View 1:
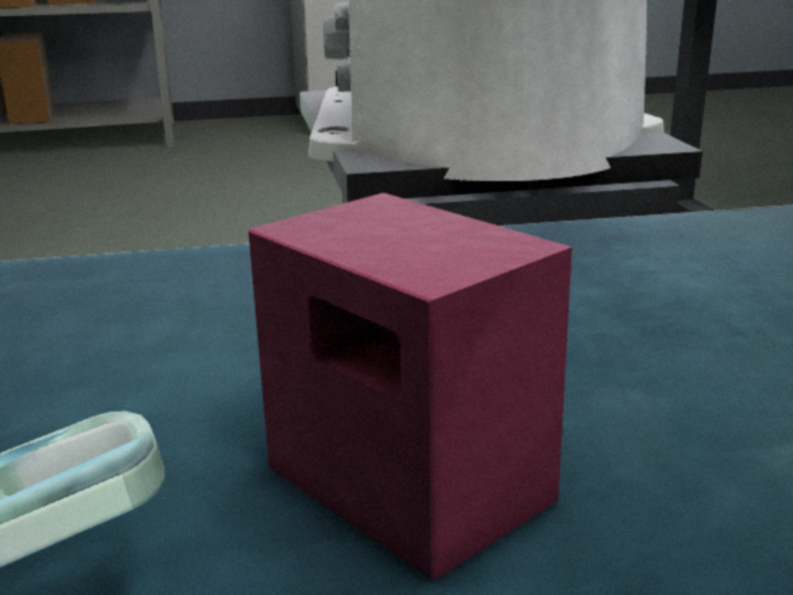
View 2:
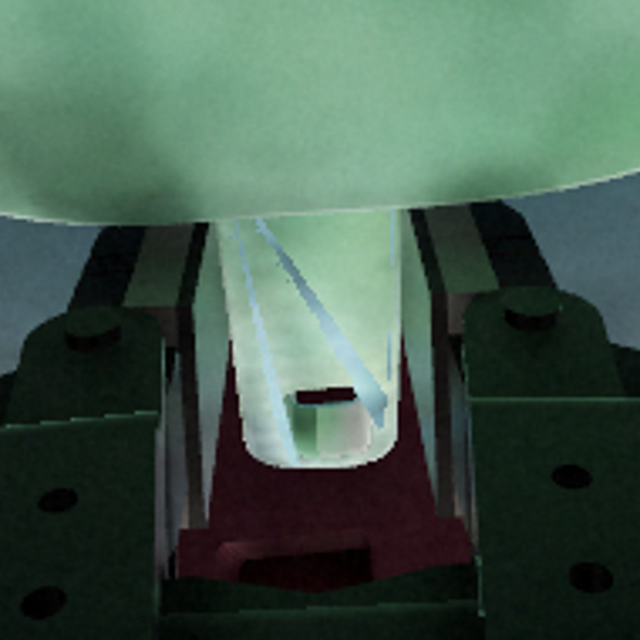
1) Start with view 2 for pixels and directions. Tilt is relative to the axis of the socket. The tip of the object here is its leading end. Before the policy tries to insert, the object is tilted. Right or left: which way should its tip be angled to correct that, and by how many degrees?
Right, 11 degrees
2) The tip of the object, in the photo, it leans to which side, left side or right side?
left
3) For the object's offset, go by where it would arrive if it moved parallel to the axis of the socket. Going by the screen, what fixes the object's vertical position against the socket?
Bring it lower
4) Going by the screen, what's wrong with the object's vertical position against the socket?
It's high
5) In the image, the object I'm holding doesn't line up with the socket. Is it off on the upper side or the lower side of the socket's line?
upper
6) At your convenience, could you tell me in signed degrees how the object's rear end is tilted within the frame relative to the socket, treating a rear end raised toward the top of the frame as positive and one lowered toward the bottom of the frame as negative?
+8°
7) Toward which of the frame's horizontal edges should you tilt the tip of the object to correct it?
Toward the top edge
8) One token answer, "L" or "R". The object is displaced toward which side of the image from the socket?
R
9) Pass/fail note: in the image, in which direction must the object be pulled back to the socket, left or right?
Left
